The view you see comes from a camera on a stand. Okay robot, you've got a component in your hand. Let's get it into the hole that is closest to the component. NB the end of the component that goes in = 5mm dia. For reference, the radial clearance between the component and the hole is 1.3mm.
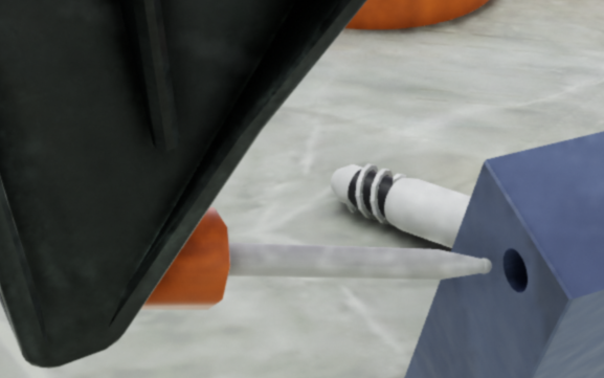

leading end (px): x=490, y=266
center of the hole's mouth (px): x=515, y=270
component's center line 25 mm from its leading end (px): x=355, y=262
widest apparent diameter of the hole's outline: 46 px
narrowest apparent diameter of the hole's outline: 22 px
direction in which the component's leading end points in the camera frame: [0.86, 0.01, 0.51]
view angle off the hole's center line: 61.6°
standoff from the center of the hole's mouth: 4 mm
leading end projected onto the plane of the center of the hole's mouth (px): x=511, y=260
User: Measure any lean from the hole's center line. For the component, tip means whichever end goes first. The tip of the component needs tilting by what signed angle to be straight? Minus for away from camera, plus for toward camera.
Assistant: +6.0°
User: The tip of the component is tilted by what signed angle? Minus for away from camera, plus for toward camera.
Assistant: -6.0°
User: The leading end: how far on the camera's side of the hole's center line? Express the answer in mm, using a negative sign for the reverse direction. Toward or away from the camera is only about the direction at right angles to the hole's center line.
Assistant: 0
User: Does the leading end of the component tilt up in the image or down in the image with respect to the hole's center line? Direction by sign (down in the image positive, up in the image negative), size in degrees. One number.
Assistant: 14.5
